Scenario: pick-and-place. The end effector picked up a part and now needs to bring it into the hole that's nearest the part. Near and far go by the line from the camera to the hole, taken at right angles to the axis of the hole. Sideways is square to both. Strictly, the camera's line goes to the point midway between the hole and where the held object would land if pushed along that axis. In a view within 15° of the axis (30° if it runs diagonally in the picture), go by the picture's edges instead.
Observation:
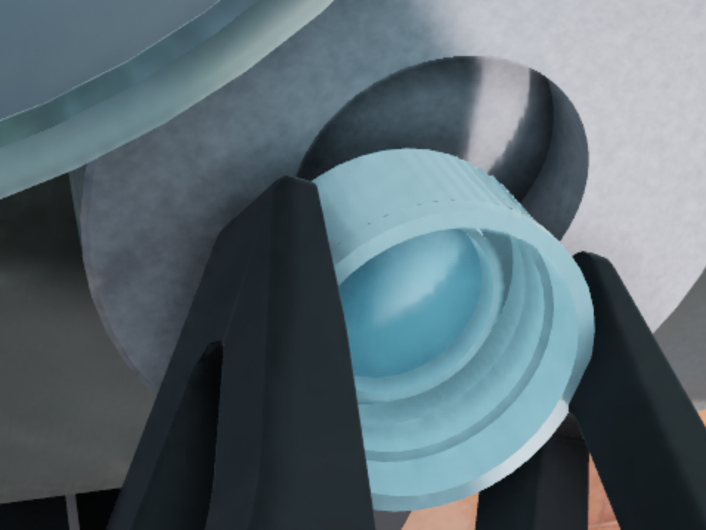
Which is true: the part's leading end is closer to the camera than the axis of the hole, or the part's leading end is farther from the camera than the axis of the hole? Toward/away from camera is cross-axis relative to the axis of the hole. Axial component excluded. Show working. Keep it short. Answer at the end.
Leading end at (384, 280), hole at (443, 194)
Gap along the axis ≈ 3.2 mm
Pushed straight in, it lands at (375, 261)
Its miss has a component of 26.6 px farther from the camera
Scale that way ≈ 7.56 px/mm
Offset = 26.6 / 7.56 = 3.5 mm
Answer: Farther
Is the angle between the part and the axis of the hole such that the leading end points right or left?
Left
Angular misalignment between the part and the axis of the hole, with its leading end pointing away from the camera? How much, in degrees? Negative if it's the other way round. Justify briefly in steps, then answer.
Leading end at (384, 280)
10 mm back along its center line: (417, 331)
If it were straight, that would be at (413, 342)
The difference has a component of 7.4 px closer to the camera
At about 7.79 px/mm, that's 7.4 / 7.79 = 0.9 mm
Its tail end leans asin(0.9 / 10) = 5° that way, so its leading end points farther from the camera
Answer: 5
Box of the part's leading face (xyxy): [240, 144, 519, 407]
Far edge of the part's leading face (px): (441, 381)
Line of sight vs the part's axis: 35°
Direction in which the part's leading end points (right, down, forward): [-0.34, -0.32, 0.88]
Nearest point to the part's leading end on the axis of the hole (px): (453, 212)
